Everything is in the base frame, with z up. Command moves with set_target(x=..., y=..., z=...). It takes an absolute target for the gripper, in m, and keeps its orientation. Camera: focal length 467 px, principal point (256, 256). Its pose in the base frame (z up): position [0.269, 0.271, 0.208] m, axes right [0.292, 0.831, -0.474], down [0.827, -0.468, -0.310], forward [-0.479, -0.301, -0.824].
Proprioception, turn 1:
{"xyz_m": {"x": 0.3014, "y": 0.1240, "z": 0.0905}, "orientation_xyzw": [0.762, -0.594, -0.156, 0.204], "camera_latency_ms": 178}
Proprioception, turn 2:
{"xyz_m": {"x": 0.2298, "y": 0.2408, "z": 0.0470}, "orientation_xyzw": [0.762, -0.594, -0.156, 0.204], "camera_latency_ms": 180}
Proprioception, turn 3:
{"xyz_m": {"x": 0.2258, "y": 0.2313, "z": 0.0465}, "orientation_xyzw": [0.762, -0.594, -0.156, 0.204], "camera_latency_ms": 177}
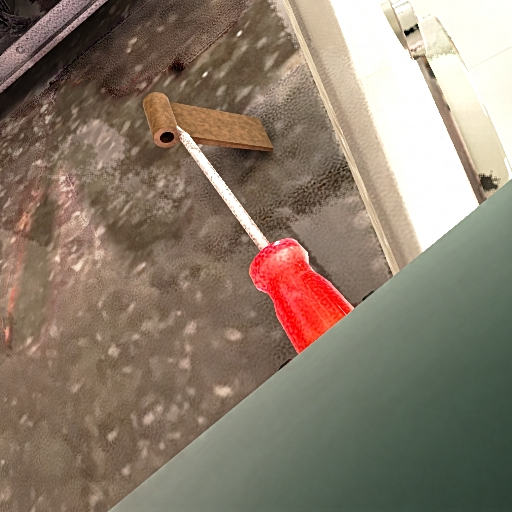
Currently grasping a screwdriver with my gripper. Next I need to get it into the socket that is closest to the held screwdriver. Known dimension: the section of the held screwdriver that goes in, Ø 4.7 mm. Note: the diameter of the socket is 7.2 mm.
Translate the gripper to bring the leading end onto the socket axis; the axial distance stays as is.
set_target(x=0.2261, y=0.2231, z=0.0438)
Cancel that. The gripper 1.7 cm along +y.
set_target(x=0.2258, y=0.2483, z=0.0465)
